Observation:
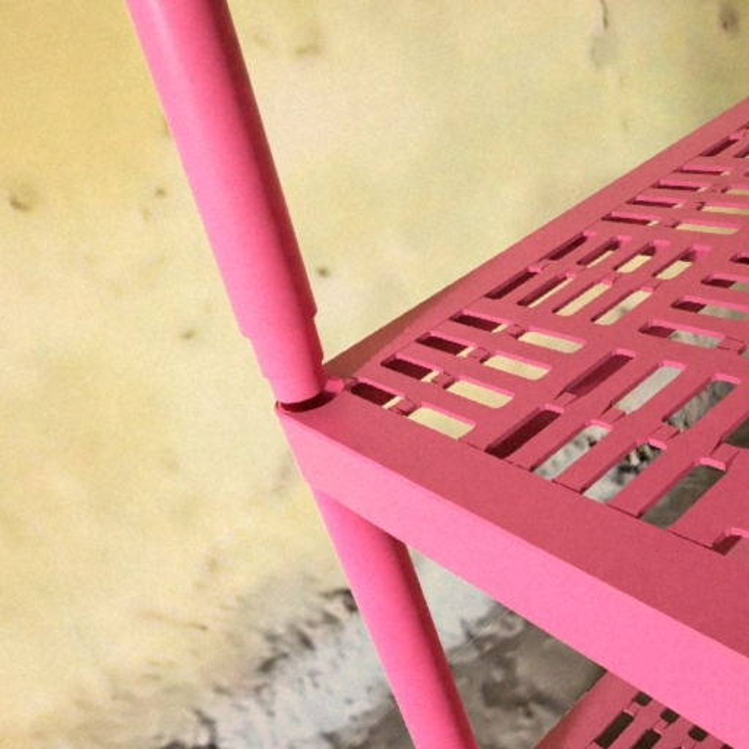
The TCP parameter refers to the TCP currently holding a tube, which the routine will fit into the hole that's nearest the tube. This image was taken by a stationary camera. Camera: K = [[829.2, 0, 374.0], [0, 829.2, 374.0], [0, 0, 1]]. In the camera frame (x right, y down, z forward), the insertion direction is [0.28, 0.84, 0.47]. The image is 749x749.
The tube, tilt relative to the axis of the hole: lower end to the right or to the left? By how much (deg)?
Left, 3°
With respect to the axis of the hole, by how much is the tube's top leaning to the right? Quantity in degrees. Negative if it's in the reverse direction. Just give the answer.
3
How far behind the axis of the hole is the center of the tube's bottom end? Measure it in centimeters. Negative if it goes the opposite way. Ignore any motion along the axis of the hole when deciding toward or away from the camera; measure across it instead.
0.0
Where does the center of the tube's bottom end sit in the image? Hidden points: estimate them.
(300, 387)
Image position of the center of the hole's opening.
(311, 393)
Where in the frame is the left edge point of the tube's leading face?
(273, 396)
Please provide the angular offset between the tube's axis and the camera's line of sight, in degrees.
63°
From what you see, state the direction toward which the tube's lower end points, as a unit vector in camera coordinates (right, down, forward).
[0.23, 0.85, 0.47]
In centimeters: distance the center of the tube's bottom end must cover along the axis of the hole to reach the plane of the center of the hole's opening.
0.4 cm
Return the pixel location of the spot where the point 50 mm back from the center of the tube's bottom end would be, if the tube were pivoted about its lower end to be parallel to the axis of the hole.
(244, 245)
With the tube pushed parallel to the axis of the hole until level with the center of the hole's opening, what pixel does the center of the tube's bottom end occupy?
(303, 397)
